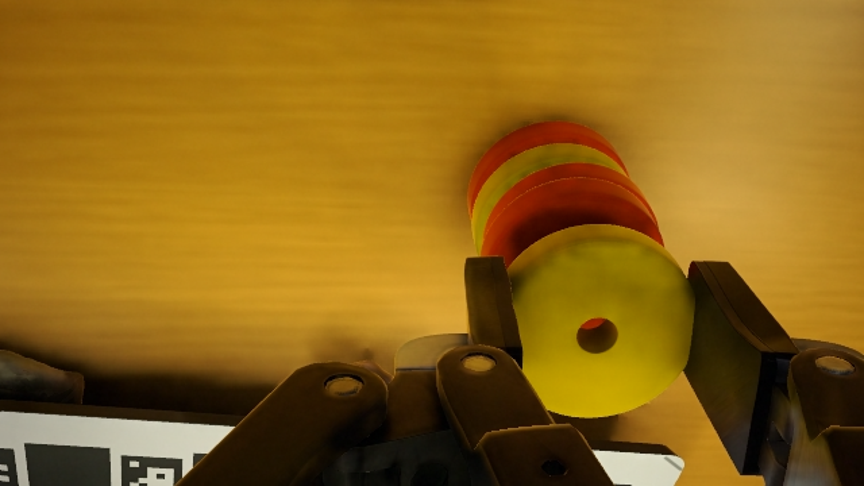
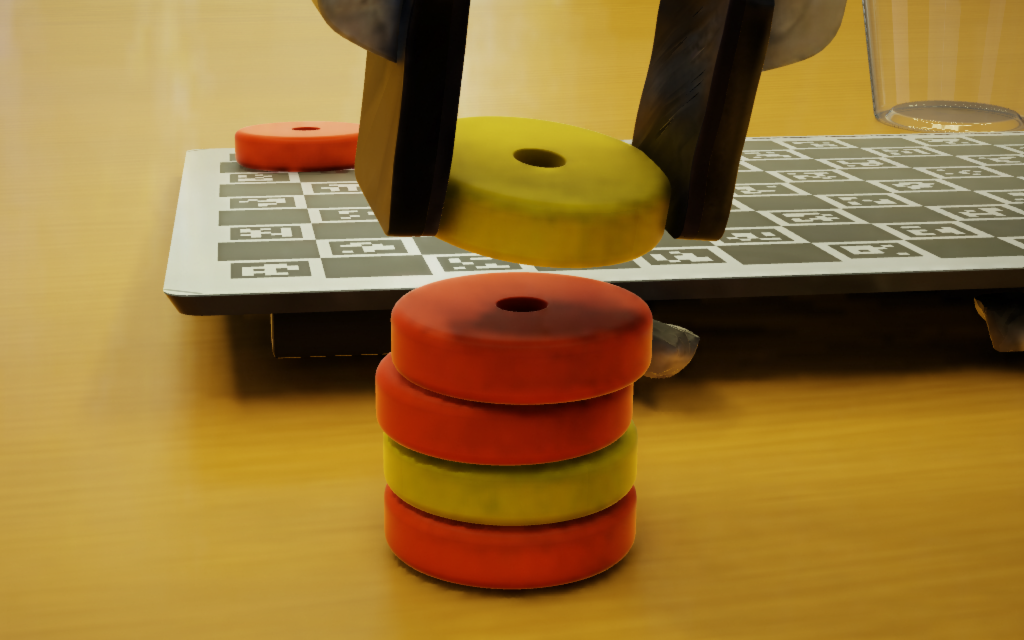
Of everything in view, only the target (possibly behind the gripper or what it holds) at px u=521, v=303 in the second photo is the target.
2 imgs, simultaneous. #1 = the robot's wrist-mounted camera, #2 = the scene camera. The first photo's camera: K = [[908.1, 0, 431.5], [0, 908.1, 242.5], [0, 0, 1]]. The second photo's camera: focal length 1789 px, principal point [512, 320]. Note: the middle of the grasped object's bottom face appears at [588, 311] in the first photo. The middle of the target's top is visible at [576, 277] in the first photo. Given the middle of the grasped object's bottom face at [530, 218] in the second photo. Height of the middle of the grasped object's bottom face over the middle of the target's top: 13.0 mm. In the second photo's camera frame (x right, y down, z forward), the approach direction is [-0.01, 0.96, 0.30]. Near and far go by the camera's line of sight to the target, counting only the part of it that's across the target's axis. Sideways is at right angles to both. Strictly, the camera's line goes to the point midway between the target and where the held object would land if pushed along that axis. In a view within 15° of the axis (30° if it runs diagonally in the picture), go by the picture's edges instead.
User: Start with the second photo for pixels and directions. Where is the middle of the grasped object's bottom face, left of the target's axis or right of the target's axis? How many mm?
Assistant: 1.1 mm right

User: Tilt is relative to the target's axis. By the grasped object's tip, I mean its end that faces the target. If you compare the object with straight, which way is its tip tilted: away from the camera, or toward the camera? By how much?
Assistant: Away from the camera, 7 degrees

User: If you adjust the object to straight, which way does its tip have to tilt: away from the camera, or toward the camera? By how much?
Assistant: Toward the camera, 7 degrees

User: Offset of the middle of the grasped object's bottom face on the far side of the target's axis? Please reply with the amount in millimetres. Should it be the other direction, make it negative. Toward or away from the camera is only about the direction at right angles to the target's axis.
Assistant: -1.1

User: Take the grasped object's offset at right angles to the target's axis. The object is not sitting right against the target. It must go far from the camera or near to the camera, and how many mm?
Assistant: Far from the camera, by 1.1 mm.

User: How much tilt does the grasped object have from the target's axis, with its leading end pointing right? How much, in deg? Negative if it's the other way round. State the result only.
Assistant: -7

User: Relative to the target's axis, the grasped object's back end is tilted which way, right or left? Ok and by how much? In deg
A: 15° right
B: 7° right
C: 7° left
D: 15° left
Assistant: B
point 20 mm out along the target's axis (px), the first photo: [600, 340]
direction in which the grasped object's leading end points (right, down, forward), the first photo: [-0.01, -0.42, 0.91]
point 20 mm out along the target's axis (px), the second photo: [523, 168]
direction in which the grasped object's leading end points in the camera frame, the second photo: [-0.14, 0.90, 0.41]
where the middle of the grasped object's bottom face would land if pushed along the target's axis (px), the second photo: [529, 306]
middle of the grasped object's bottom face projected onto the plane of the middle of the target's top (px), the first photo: [573, 271]

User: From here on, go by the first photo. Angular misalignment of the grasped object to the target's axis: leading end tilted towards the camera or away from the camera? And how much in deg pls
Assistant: 10° away

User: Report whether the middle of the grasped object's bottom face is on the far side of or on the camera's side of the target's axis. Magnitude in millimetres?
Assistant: 1.5 mm to the camera's side
